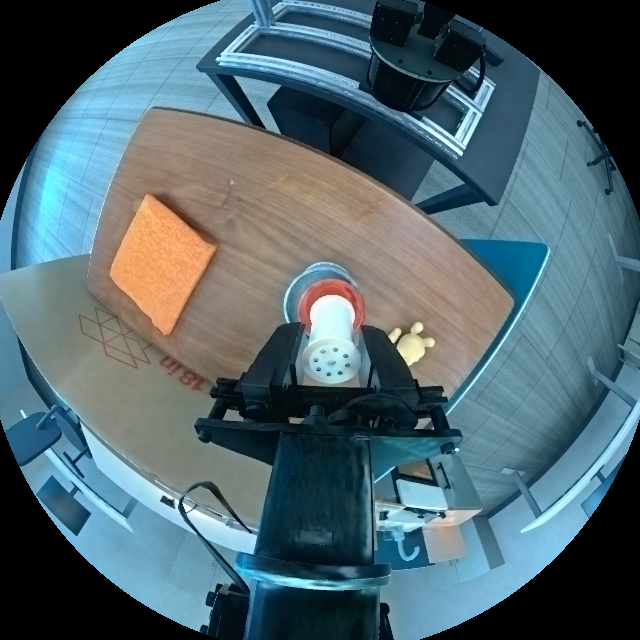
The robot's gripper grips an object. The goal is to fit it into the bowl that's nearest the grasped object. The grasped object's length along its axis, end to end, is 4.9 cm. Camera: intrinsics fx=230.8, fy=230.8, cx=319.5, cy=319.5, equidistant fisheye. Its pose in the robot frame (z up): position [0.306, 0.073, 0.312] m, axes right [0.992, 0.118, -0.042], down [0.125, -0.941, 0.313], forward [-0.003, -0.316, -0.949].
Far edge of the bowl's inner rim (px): (332, 342)

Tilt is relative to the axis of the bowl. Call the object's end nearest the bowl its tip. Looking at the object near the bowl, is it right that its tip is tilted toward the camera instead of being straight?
Yes

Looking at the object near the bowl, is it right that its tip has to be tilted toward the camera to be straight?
No
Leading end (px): (332, 315)

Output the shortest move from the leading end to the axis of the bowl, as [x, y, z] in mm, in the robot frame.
[-0.3, -0.4, 0.0]

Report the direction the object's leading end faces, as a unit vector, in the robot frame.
[-0.01, 0.19, -0.98]
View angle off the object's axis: 28 deg
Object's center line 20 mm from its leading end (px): (332, 331)
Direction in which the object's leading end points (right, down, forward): [0.05, -0.48, 0.87]
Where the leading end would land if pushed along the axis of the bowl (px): (332, 312)
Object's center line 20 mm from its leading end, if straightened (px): (332, 325)
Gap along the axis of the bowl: 5.4 mm
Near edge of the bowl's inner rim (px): (330, 282)
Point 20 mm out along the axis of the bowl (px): (332, 322)
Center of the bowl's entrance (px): (331, 313)

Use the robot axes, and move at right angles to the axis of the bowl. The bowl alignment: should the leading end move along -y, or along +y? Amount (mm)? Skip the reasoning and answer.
0.4 mm -y
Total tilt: 11 deg
